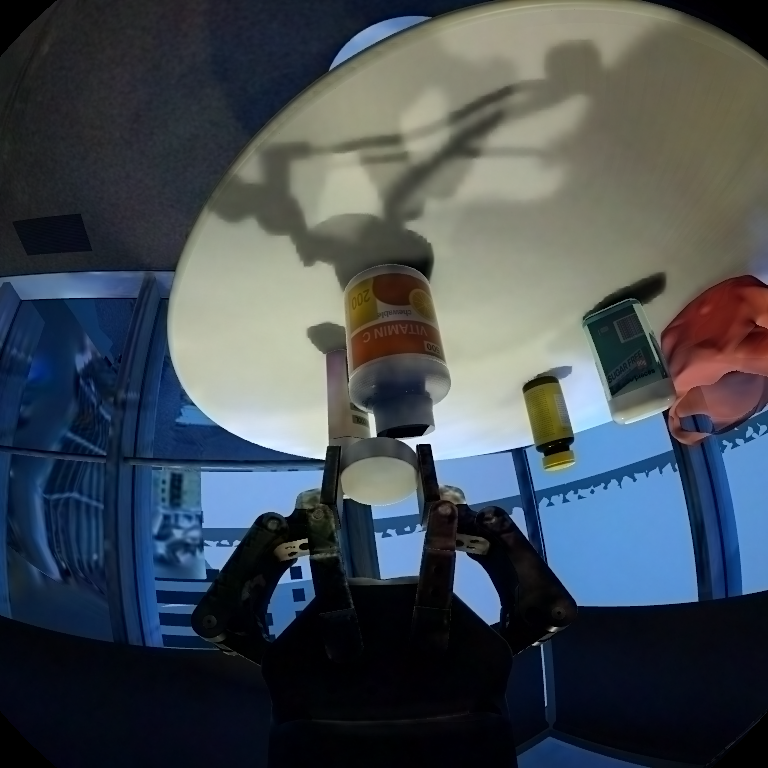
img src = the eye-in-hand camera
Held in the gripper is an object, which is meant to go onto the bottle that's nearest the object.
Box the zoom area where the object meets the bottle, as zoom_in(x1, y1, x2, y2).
zoom_in(230, 350, 450, 570)
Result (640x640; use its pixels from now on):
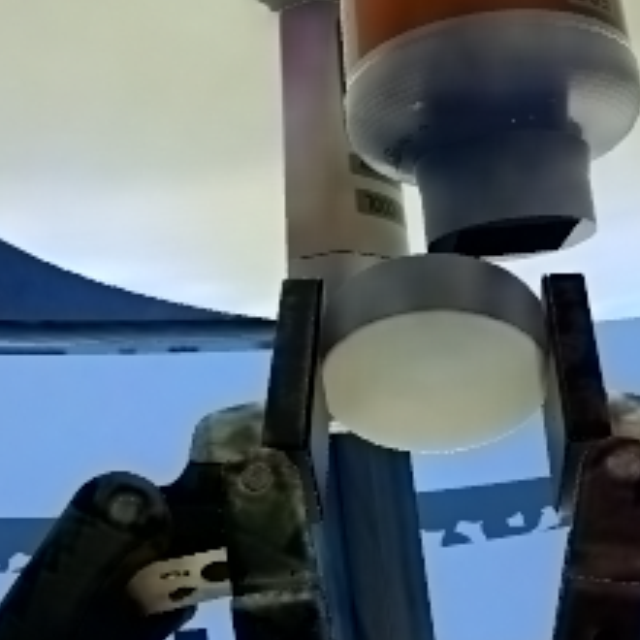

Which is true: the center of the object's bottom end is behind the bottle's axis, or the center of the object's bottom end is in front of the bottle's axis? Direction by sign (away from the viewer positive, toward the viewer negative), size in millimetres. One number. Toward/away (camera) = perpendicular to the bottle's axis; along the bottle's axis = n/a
-1.1

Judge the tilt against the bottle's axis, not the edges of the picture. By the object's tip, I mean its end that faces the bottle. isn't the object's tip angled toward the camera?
no

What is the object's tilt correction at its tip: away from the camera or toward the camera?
The tip needs 32° toward the camera.

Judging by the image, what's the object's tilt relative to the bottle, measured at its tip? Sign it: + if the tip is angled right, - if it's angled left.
2°

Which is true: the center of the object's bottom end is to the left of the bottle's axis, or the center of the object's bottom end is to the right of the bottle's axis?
left

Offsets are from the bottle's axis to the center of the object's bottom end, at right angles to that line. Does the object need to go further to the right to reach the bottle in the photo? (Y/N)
Y

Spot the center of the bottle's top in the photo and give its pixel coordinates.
(512, 241)

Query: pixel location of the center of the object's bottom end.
(433, 333)

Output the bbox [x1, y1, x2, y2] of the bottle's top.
[426, 215, 596, 263]

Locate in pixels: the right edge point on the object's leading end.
(545, 322)

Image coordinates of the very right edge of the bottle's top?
(598, 230)

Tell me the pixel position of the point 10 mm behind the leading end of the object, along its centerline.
(434, 377)

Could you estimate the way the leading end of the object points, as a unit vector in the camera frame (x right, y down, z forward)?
[-0.04, -0.57, 0.82]

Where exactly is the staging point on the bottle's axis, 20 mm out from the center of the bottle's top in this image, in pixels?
(526, 350)

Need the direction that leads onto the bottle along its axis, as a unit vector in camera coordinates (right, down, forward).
[-0.11, -0.92, 0.38]

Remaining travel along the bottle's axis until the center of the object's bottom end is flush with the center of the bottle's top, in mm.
15.3 mm

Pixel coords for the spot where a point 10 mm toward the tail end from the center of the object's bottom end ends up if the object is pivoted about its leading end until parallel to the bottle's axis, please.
(439, 389)

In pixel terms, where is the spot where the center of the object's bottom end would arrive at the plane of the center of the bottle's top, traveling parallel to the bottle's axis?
(424, 249)
